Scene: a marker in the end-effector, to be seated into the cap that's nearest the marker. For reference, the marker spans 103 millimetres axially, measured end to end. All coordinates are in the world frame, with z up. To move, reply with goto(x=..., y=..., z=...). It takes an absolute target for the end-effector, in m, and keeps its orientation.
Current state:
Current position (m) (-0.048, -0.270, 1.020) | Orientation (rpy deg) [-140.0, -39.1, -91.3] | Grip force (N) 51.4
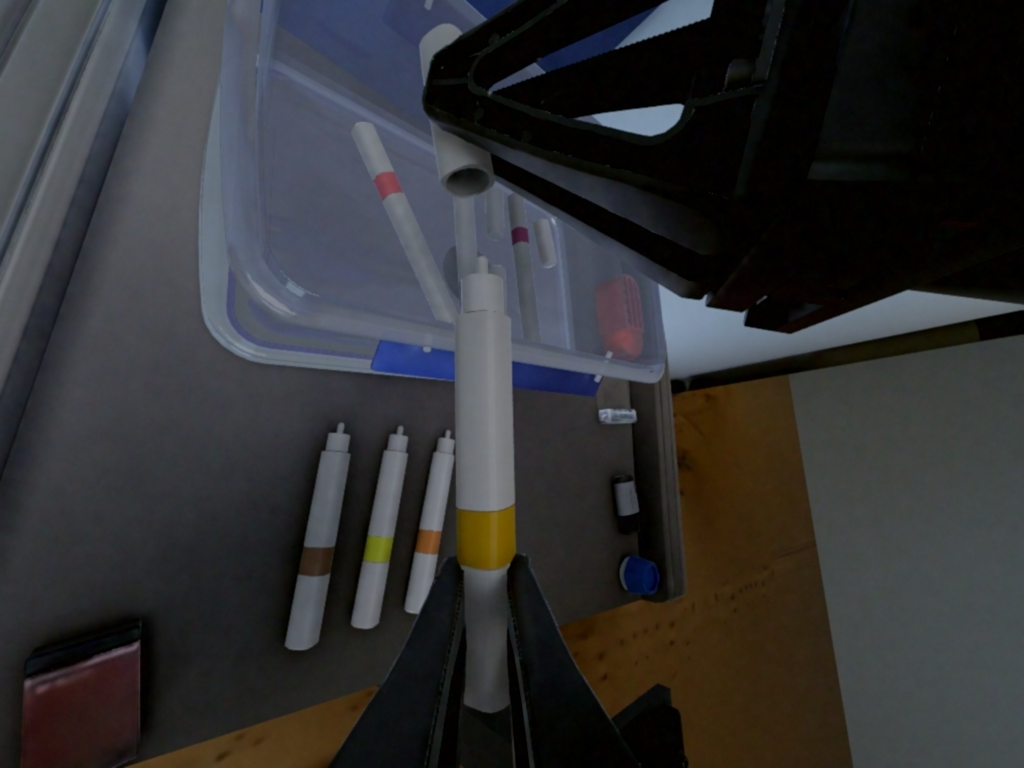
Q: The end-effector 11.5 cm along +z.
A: goto(x=-0.048, y=-0.270, z=1.135)
